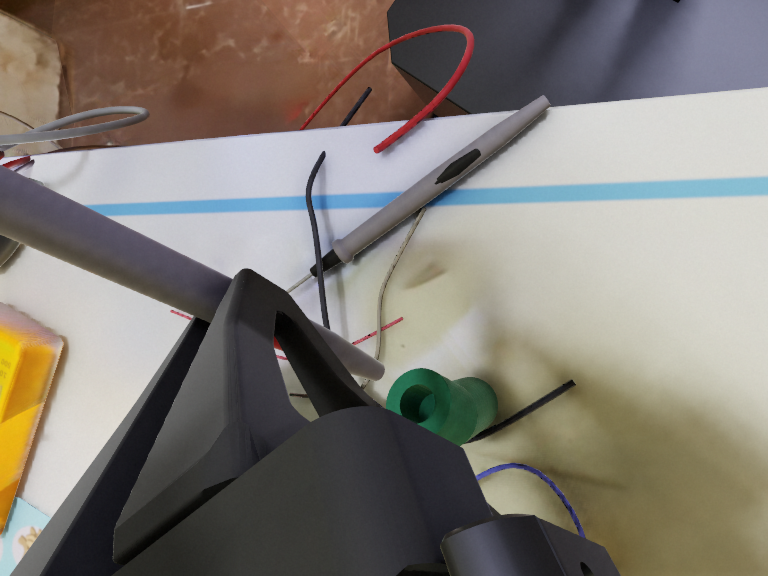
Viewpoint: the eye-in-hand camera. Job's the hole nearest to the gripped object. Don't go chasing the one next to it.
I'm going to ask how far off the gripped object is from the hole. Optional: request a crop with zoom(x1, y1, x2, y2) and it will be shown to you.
zoom(300, 330, 460, 490)
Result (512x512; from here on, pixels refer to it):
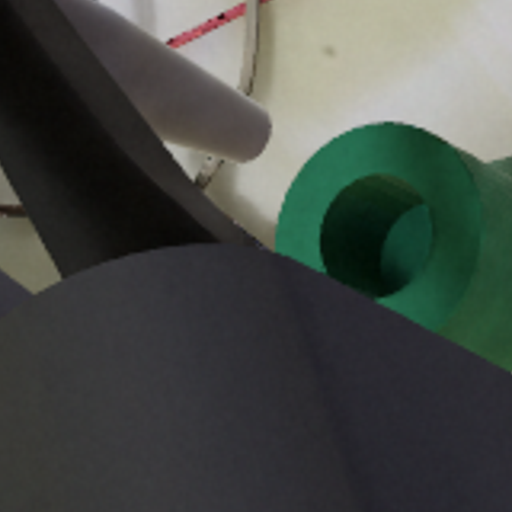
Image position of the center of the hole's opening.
[374, 235]
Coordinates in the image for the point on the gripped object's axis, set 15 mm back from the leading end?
[152, 90]
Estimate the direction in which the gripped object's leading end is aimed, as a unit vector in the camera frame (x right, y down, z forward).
[0.56, 0.37, 0.74]
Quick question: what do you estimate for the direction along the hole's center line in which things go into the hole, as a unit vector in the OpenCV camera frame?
[0.50, 0.35, 0.79]
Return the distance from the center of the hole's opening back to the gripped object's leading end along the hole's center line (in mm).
35 mm
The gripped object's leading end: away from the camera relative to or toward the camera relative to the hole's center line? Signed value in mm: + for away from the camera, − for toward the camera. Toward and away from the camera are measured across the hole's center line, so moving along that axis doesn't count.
-2
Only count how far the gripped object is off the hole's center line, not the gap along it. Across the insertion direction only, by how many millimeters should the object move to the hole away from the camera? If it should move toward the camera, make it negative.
+2 mm
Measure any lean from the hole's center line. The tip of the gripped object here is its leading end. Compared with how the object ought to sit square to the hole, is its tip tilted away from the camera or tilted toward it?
Toward it
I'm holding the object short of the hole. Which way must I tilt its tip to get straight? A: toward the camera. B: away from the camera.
B
